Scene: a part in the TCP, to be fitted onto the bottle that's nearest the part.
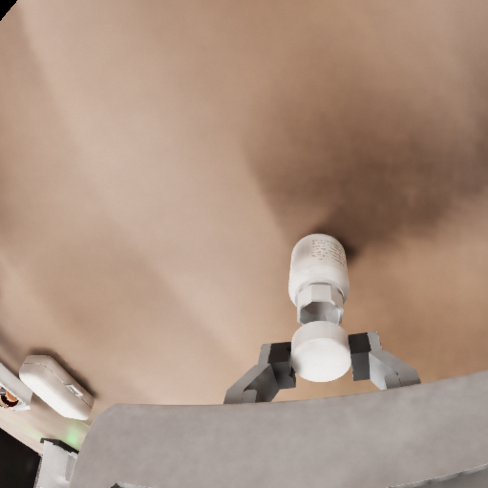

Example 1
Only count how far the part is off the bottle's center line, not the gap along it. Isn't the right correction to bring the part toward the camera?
Yes

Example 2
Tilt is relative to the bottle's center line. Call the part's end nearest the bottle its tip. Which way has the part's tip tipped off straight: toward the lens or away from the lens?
Away from the lens, by 9.6°.

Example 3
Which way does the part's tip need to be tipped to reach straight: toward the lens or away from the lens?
Toward the lens, by 9.6°.
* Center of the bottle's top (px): [320, 316]
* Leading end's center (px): [320, 343]
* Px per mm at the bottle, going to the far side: 1.4
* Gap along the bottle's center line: 7 mm
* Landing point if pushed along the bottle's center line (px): [320, 333]
